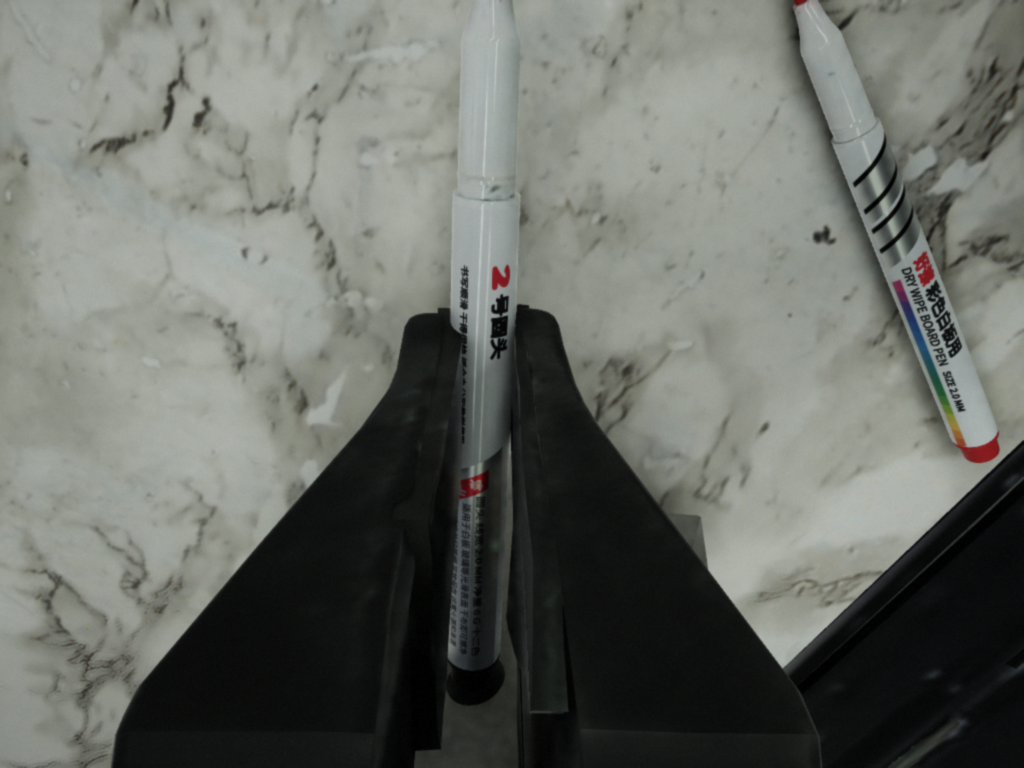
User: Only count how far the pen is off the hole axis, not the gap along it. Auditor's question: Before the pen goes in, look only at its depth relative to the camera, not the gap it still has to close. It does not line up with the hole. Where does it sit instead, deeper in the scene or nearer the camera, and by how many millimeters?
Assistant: Nearer the camera, 2 mm
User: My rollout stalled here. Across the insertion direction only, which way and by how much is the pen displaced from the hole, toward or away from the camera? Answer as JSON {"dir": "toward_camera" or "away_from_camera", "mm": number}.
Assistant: {"dir": "toward_camera", "mm": 2}
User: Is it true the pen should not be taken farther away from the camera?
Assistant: No
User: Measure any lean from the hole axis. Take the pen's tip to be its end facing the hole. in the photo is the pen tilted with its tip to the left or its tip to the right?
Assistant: left
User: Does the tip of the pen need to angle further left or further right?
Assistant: Further right
